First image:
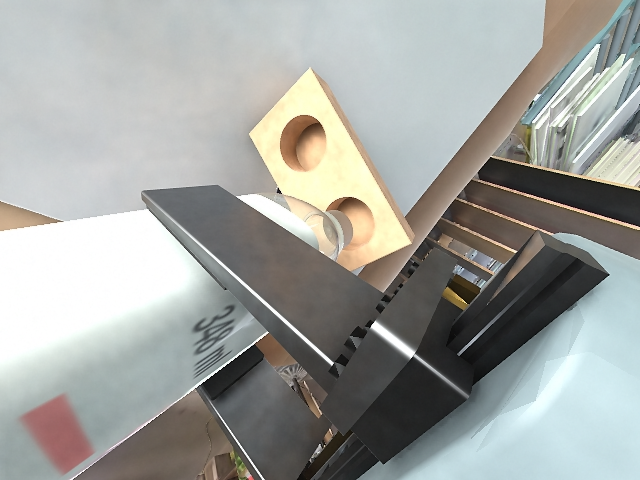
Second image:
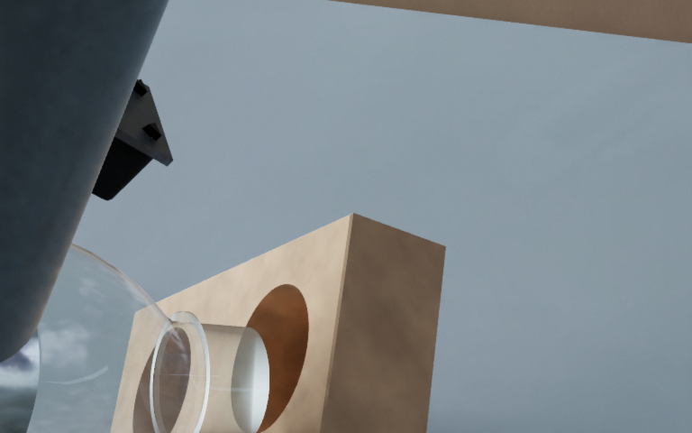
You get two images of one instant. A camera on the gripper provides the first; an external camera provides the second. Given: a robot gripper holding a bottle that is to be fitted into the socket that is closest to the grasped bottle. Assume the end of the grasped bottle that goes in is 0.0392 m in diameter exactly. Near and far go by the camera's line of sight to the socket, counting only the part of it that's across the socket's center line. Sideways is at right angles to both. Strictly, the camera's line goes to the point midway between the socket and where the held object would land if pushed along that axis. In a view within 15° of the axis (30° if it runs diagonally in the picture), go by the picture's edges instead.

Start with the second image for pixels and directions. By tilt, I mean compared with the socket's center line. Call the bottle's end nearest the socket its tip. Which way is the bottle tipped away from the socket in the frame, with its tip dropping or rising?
rising

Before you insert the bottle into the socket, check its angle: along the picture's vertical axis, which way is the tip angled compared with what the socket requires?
Up

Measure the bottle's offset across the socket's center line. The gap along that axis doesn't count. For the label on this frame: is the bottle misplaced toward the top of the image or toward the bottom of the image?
Bottom

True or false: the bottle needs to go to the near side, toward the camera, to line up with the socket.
False

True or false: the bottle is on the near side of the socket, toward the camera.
True
